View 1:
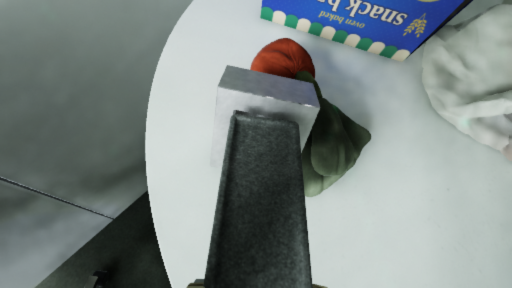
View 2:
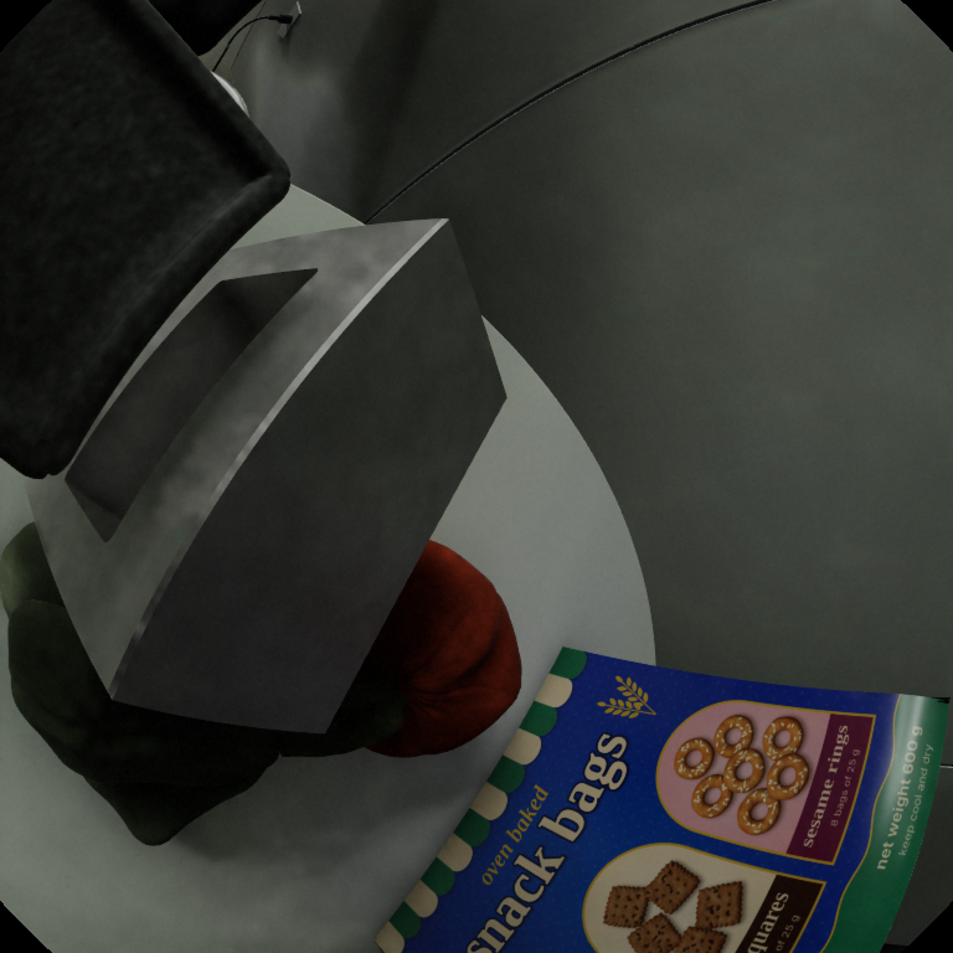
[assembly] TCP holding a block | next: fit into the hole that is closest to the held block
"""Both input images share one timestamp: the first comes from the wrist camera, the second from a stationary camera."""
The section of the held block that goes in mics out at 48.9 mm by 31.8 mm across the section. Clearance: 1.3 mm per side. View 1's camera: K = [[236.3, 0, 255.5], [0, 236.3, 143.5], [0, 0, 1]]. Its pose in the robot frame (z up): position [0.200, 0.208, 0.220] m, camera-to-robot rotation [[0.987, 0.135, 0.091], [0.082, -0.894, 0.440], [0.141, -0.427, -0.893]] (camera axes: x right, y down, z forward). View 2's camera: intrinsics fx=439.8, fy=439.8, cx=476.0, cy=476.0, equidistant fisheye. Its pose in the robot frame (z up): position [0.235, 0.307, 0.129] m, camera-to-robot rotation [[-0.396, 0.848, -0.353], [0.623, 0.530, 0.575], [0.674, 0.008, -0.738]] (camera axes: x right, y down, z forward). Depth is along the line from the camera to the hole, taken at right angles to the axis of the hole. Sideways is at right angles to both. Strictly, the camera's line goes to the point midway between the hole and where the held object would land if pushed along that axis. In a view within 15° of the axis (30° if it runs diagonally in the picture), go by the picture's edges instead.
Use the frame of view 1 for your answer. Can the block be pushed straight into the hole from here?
Not yet. Swing the block's back end 14° closer to the camera, pivoting on its leading end. Turn it 3° clockwise, as seen from its back end. Shift the block 9.7 mm farther from the camera. Then slide it straight in.
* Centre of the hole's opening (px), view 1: [261, 133]
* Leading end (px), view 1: [262, 131]
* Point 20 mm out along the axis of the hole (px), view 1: [260, 149]
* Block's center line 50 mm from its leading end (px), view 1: [259, 191]
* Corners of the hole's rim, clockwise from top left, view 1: [233, 109], [298, 122], [286, 155], [228, 143]
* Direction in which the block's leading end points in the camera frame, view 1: [0.05, -0.79, 0.62]
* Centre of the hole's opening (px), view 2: [168, 377]
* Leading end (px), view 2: [153, 331]
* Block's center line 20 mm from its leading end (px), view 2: [58, 241]
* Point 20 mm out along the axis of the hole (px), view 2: [91, 291]
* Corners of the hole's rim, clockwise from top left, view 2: [220, 279], [321, 268], [106, 549], [63, 478]
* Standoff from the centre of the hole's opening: 10.0 mm
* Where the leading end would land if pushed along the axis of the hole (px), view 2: [194, 377]
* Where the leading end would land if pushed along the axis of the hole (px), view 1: [263, 123]
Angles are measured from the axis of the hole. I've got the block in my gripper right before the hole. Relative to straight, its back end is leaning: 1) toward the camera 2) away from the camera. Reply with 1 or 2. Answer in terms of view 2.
2
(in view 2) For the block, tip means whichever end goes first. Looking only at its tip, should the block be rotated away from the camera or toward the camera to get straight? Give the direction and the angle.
Away from the camera, 12°
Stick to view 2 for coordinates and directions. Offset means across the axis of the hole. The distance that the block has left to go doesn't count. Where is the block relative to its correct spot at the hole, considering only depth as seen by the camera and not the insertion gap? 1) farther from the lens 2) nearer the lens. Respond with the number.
2
